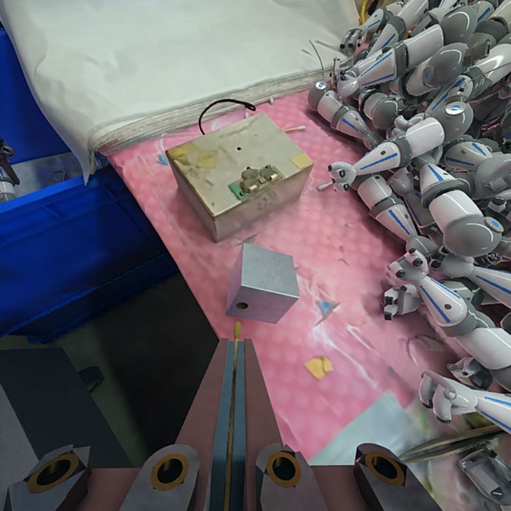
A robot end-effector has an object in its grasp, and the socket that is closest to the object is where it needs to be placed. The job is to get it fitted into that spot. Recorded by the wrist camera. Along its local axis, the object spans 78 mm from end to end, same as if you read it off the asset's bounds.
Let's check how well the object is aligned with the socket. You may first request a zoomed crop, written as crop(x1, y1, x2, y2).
crop(190, 260, 290, 360)
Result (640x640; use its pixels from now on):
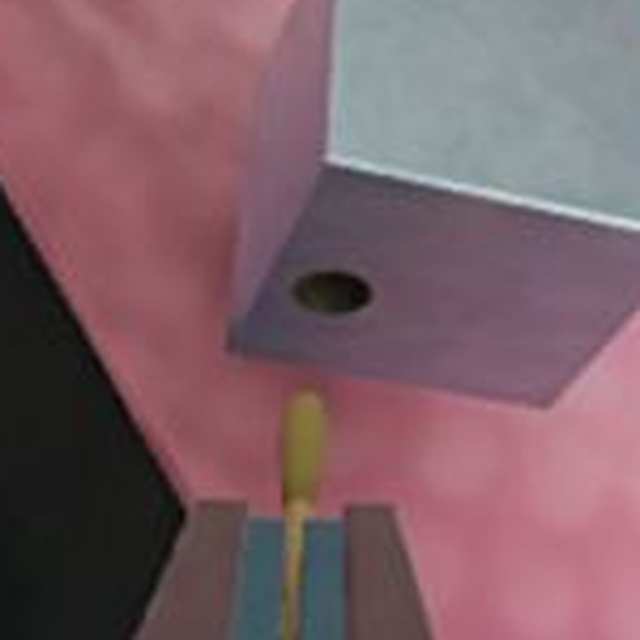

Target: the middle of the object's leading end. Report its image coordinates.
(305, 397)

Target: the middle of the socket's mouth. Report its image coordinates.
(332, 293)

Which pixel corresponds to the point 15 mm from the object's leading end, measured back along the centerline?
(297, 524)

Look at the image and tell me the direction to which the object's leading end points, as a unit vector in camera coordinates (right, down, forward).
[-0.02, -0.48, 0.88]

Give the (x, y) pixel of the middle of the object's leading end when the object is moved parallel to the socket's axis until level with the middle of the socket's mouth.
(314, 263)

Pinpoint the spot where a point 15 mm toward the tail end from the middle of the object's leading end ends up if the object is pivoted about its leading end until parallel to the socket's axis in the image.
(296, 548)

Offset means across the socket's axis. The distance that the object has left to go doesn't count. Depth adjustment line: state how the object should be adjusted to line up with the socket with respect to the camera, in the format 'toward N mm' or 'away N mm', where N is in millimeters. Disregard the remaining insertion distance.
away 5.7 mm

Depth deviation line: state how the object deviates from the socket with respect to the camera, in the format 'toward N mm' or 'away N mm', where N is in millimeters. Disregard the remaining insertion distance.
toward 5.7 mm

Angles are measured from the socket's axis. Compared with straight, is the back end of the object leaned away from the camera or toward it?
Toward the camera

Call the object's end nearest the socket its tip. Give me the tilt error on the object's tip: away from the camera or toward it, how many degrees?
Away from the camera, 16°

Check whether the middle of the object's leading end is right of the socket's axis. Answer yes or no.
no

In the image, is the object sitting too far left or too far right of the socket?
Left
